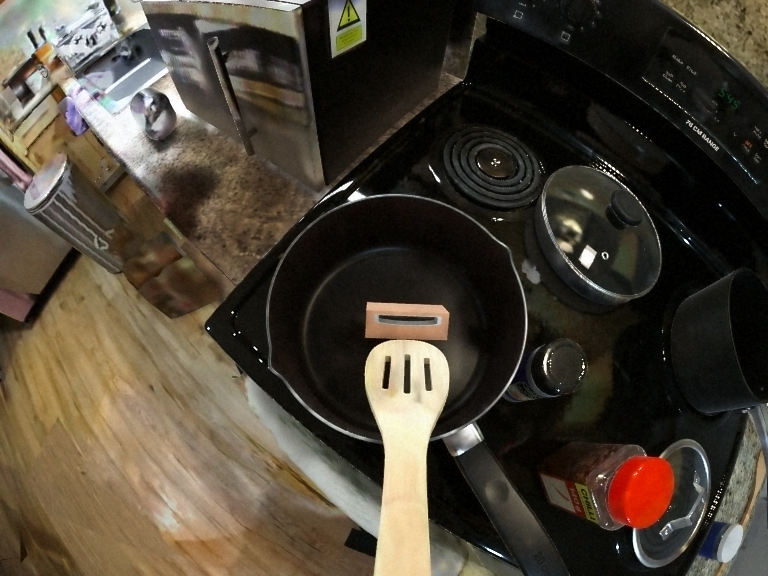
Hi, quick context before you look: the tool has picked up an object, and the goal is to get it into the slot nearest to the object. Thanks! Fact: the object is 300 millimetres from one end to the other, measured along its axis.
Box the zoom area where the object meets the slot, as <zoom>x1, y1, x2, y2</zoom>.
<zoom>290, 290, 570, 570</zoom>
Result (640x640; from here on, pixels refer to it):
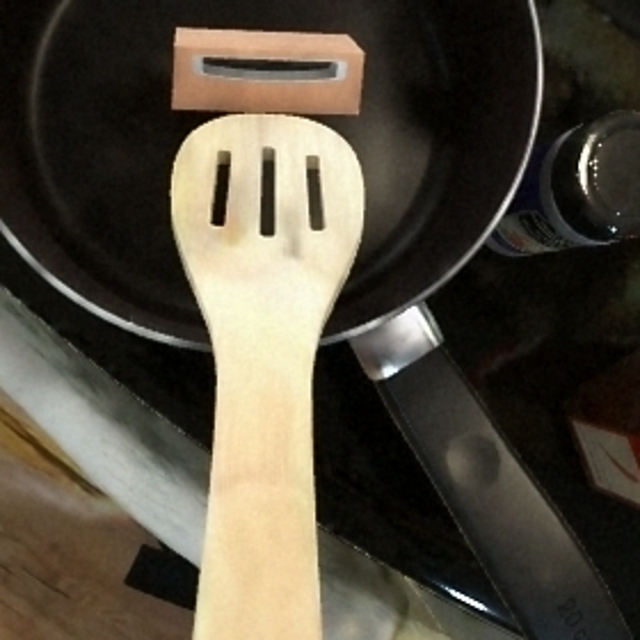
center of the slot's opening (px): (270, 70)
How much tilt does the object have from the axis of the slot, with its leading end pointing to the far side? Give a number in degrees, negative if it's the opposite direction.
-9
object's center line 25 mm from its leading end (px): (269, 158)
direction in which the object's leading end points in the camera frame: [0.07, -0.35, 0.93]
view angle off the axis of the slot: 16°
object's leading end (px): (269, 119)
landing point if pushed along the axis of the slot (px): (269, 118)
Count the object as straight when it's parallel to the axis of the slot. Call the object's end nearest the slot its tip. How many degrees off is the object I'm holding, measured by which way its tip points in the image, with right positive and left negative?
9°
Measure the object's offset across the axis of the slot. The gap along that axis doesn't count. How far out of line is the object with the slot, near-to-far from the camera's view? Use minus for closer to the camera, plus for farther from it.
+17 mm
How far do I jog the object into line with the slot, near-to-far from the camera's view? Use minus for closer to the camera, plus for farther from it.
-17 mm
